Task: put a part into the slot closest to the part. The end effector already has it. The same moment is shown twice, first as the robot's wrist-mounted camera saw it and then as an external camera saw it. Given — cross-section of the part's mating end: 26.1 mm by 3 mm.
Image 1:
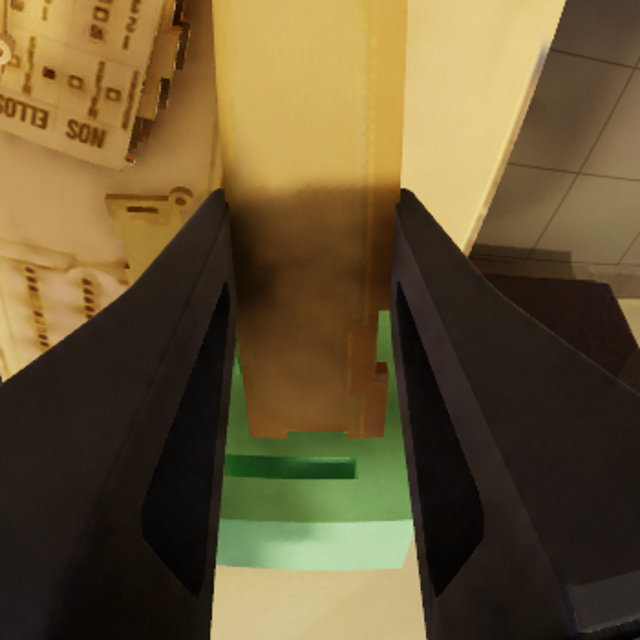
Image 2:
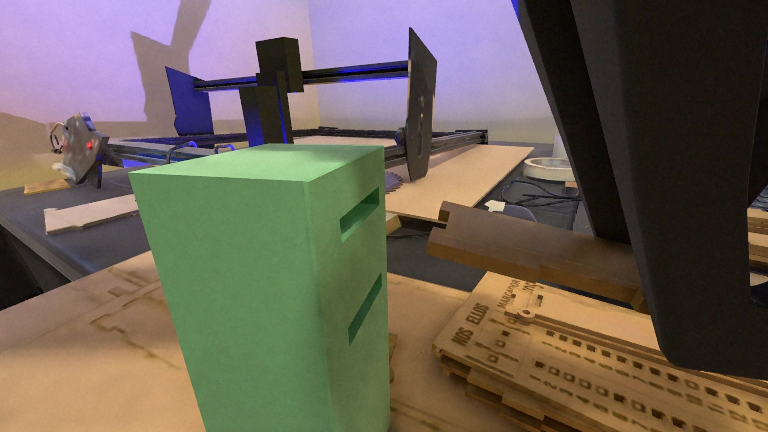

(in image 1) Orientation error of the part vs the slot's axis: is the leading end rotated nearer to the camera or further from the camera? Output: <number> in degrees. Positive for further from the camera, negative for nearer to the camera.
-10
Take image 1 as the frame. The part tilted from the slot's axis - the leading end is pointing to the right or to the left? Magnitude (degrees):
1° left
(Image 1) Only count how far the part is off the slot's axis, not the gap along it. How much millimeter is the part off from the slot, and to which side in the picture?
6 mm to the right
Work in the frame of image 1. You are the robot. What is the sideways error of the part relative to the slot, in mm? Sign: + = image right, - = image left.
+6 mm
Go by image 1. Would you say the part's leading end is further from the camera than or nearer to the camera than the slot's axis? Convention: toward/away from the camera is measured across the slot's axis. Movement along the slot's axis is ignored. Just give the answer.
nearer
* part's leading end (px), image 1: (316, 433)
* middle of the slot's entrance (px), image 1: (290, 467)
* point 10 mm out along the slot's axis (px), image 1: (288, 449)
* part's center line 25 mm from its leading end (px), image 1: (314, 350)
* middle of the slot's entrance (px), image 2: (362, 210)
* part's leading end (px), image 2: (435, 222)
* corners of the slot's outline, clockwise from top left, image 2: (339, 219), (379, 186), (379, 204), (341, 244)
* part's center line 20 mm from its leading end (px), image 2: (528, 246)
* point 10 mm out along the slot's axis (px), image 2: (400, 213)
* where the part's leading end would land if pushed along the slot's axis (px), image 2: (354, 216)
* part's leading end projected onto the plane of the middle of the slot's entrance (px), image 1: (317, 470)
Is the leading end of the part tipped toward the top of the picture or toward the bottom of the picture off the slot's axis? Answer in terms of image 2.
up
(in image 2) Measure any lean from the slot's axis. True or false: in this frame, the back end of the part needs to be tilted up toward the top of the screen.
True
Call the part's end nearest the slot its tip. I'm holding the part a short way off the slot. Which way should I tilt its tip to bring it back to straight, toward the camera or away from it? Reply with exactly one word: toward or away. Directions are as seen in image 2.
away
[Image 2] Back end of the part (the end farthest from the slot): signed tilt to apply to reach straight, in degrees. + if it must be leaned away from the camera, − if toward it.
-3°
